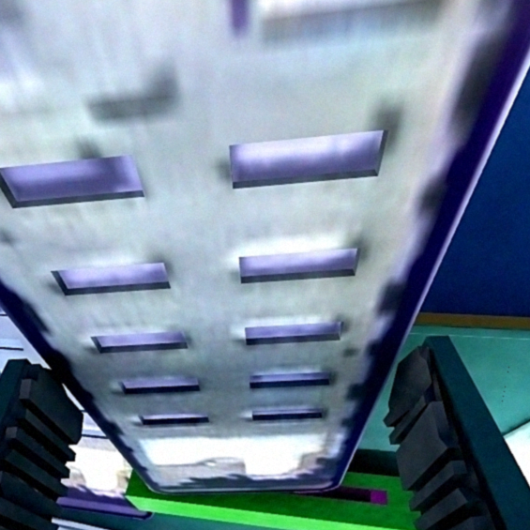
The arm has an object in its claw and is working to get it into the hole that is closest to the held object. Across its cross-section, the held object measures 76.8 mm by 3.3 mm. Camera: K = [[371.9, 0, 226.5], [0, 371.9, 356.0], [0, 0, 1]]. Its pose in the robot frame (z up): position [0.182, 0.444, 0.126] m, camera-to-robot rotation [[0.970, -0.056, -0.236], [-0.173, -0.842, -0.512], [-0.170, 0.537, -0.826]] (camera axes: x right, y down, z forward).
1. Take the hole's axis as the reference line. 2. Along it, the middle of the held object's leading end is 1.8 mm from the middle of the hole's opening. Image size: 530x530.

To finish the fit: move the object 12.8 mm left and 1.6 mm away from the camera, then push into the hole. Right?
Not yet. That move goes the wrong way. Twist the object 7.9° clockwise, as seen from its back end. Shift the object 12.8 mm right and 1.6 mm away from the camera. Then slide it straight in.

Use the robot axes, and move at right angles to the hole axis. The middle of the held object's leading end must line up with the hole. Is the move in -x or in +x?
+x

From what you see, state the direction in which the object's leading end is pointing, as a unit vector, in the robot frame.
[-0.13, -0.93, -0.35]

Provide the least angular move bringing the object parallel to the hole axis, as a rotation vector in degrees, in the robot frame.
[0, 0, 0]

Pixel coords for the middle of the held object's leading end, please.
[244, 489]

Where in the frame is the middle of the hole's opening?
[274, 485]

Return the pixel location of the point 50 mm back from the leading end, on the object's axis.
[235, 439]

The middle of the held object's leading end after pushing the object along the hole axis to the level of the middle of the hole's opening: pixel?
[244, 490]
